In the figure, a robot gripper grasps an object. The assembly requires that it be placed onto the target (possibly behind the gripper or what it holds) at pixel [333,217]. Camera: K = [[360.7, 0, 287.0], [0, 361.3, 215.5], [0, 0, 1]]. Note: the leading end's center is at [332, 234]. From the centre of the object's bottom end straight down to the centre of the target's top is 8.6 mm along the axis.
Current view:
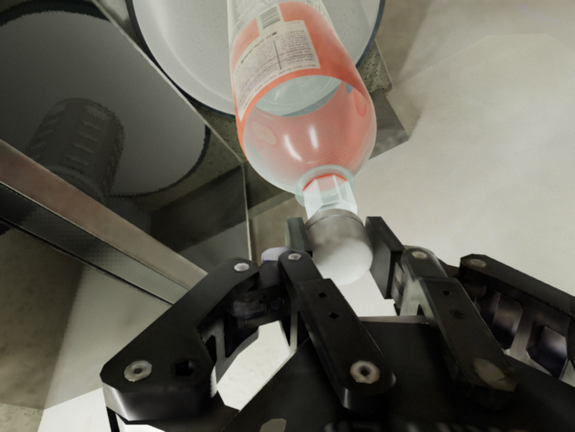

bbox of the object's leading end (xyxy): [300, 208, 364, 258]
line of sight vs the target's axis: 51°
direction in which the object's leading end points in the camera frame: [-0.07, -0.58, 0.81]
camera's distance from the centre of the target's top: 17.9 cm
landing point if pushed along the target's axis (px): [328, 221]

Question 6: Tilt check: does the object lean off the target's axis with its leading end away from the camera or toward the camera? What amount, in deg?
away, 13°

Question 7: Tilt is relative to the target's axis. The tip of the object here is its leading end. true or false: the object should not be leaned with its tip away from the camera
true

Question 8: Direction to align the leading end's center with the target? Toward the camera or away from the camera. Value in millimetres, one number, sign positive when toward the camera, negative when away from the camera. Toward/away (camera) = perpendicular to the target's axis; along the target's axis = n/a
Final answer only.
2

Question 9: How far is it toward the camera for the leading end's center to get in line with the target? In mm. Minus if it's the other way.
2
